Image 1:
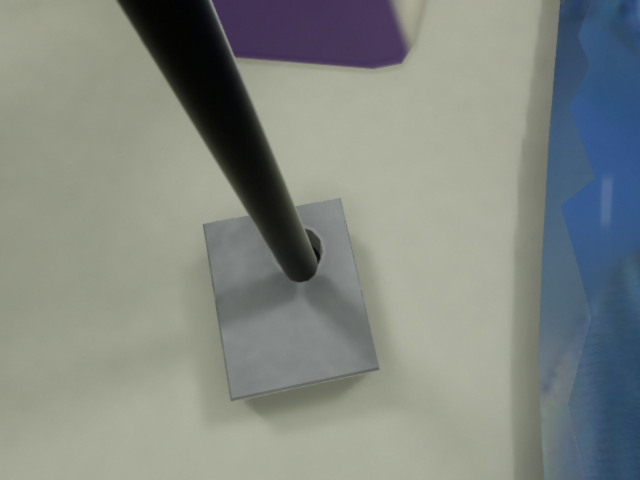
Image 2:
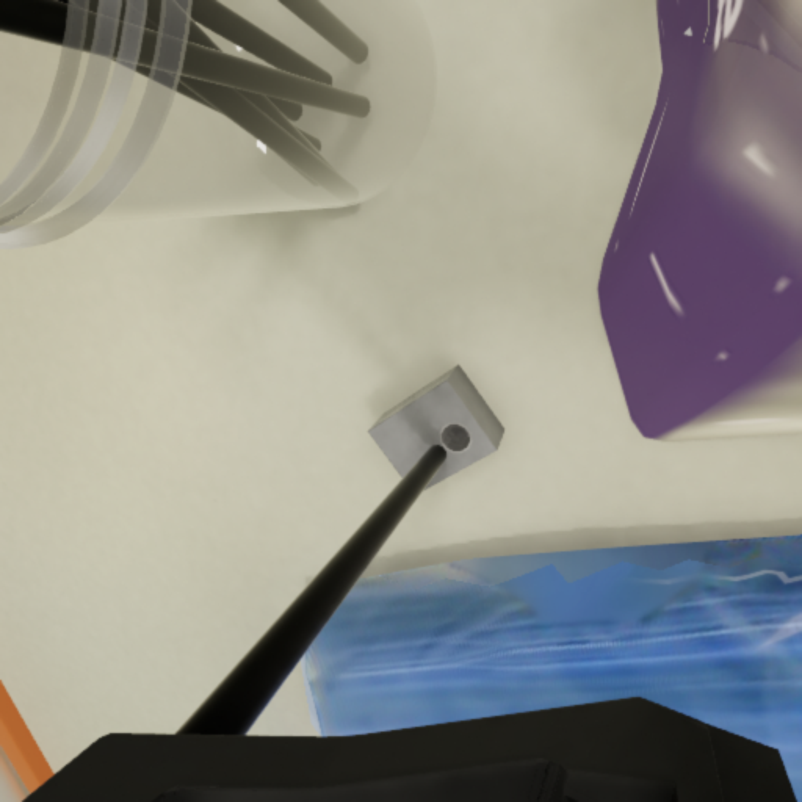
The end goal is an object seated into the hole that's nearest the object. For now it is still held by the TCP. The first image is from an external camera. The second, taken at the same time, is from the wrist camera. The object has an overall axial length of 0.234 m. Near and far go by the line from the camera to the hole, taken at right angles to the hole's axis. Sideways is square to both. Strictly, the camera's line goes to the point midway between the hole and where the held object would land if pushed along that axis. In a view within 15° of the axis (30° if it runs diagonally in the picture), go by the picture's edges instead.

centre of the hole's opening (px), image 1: (298, 250)
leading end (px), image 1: (300, 265)
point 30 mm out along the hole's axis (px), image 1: (294, 217)
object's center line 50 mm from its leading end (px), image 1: (252, 171)
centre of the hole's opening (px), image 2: (455, 437)
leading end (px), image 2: (437, 454)
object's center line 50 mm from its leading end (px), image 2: (407, 491)
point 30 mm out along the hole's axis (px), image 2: (439, 467)
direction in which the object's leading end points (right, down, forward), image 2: [0.27, -0.17, 0.95]
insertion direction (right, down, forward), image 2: [0.30, -0.33, 0.89]
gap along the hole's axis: 11.4 mm
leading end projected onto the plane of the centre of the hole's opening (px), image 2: (443, 444)
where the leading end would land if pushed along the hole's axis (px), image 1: (301, 274)
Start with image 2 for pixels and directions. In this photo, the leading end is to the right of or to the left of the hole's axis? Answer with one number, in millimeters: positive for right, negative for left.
-3.5
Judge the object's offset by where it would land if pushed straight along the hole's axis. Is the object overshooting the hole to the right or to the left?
left
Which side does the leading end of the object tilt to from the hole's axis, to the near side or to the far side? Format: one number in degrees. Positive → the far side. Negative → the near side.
+9
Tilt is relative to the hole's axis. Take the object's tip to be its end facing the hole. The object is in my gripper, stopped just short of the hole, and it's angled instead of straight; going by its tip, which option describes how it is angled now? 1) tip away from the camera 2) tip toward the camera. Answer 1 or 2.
1
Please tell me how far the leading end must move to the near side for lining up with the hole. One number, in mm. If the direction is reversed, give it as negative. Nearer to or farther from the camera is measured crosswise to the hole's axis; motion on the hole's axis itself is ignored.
+5.8
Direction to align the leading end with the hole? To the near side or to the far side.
near side
